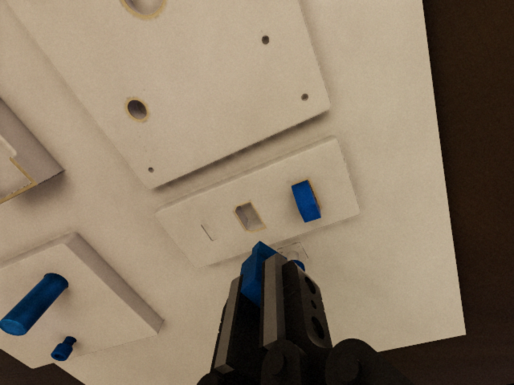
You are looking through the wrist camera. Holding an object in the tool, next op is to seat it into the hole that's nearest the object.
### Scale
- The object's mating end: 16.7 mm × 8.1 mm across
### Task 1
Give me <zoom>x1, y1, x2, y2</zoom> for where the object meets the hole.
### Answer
<zoom>200, 160, 330, 290</zoom>
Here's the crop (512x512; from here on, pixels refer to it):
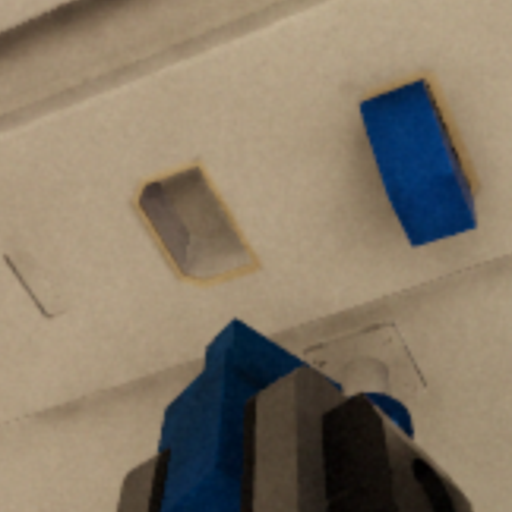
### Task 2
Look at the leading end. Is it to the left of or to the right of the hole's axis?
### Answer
Right
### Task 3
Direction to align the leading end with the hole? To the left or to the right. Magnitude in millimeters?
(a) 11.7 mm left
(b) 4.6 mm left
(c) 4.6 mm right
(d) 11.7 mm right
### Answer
a
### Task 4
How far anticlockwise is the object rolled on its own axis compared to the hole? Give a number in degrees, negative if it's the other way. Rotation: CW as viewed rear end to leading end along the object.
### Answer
28
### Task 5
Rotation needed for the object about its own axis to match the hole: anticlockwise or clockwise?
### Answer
Clockwise
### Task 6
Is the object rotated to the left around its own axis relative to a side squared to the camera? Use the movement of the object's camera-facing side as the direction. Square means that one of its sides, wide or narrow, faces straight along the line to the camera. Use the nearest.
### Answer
No
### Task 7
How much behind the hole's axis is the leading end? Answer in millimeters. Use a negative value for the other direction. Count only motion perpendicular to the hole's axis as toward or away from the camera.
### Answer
-3.3
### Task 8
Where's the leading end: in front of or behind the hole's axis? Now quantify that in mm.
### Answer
3.3 mm in front
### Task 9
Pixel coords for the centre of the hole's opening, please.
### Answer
(193, 229)
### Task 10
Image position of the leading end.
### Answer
(269, 371)
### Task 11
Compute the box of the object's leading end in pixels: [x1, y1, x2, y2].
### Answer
[207, 321, 342, 413]
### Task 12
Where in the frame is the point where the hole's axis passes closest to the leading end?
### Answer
(174, 384)
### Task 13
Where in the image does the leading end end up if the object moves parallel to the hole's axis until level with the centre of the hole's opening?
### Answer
(270, 216)
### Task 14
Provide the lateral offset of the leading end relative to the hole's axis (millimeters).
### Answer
12.1
